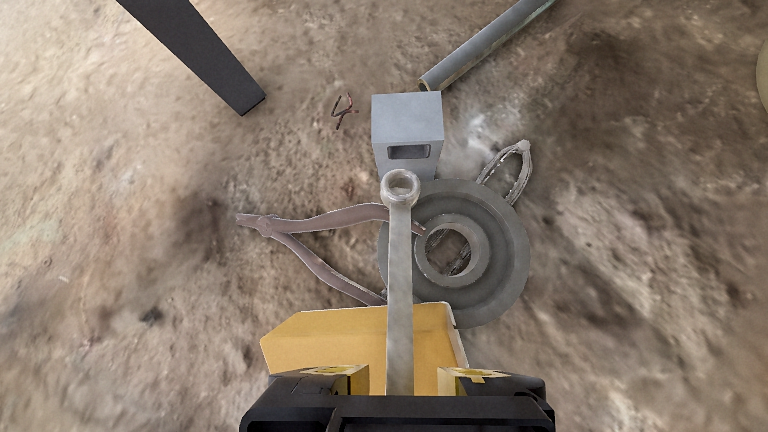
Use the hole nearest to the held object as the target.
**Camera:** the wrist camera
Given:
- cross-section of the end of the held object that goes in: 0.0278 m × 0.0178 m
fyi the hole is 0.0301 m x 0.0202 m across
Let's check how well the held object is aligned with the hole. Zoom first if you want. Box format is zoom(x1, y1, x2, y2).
zoom(260, 80, 480, 300)
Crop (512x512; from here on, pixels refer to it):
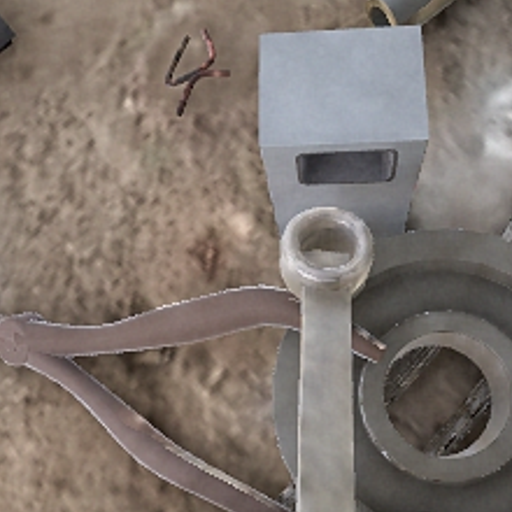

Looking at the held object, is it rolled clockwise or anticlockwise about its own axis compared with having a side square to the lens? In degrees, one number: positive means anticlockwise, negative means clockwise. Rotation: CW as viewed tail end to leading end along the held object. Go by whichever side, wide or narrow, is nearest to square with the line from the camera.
-6

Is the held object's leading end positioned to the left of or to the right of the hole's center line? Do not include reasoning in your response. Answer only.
Left

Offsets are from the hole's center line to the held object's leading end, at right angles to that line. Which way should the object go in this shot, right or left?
It should go right.

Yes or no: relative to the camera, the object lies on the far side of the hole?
No

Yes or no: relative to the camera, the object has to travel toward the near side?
No

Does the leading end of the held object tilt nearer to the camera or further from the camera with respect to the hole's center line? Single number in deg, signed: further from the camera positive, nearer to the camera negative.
13
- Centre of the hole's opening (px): (346, 168)
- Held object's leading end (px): (325, 220)
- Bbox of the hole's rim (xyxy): [299, 150, 395, 184]
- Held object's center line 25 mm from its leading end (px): (326, 287)
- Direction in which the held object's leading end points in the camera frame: [0.01, -0.88, 0.47]
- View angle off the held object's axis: 53°
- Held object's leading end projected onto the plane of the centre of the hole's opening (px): (323, 162)
